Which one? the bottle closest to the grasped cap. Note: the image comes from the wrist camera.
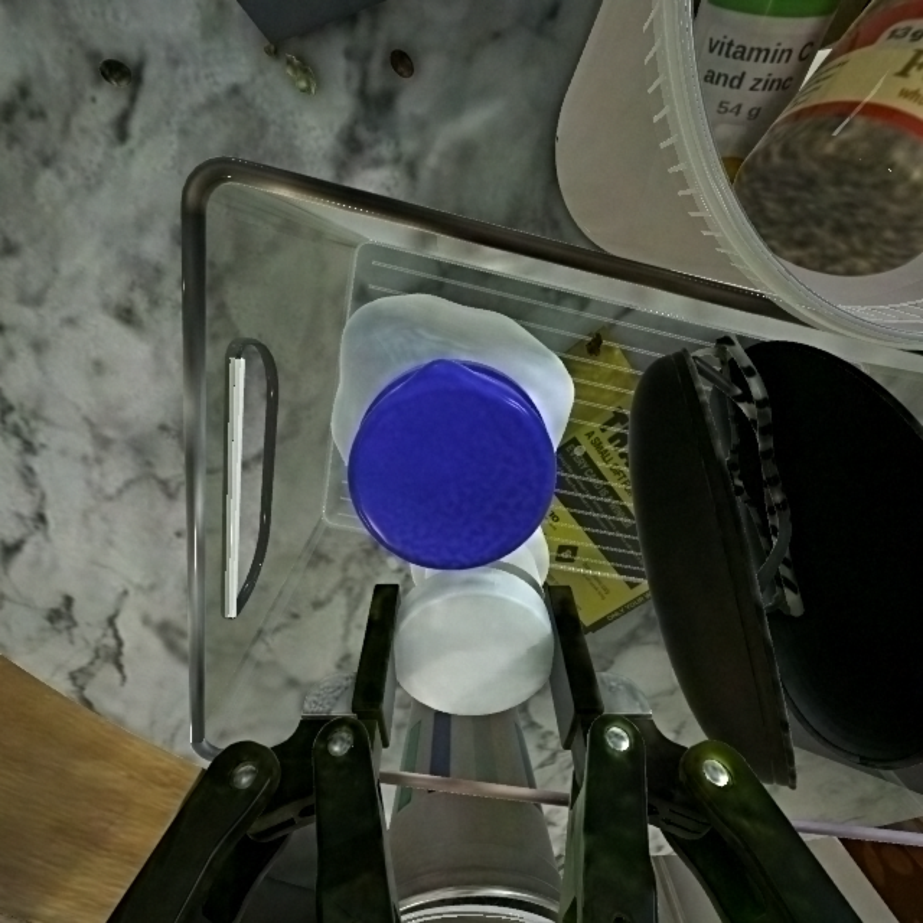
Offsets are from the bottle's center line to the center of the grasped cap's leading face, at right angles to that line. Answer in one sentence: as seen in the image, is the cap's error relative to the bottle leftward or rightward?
Its error is leftward.
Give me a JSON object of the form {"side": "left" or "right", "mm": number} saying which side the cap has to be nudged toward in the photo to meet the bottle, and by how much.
{"side": "right", "mm": 4.3}
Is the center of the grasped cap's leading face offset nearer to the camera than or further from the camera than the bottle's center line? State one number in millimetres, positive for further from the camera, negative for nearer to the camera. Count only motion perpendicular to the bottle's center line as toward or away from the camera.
-3.6
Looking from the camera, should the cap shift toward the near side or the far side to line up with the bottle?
Far side
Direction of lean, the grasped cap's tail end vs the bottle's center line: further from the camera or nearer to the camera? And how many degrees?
0°
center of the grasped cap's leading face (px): (472, 629)
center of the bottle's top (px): (484, 611)
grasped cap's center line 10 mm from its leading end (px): (473, 655)
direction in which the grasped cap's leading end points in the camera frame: [-0.01, -0.40, 0.92]
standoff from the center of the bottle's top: 11.2 mm
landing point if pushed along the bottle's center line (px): (470, 603)
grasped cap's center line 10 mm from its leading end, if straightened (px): (473, 655)
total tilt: 1°
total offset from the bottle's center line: 5.6 mm
